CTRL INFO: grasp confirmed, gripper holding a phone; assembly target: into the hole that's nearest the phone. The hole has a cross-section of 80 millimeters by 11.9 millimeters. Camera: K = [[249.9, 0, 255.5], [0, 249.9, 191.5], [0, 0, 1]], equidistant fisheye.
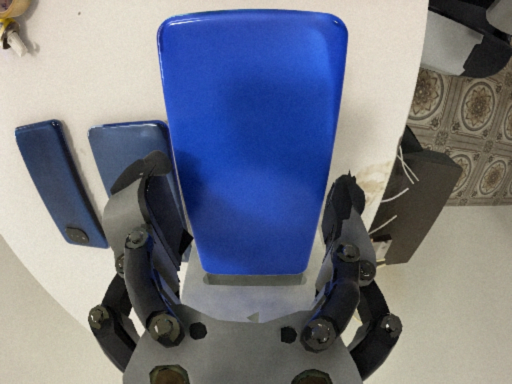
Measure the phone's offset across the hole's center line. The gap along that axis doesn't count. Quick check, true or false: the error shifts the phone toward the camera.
False
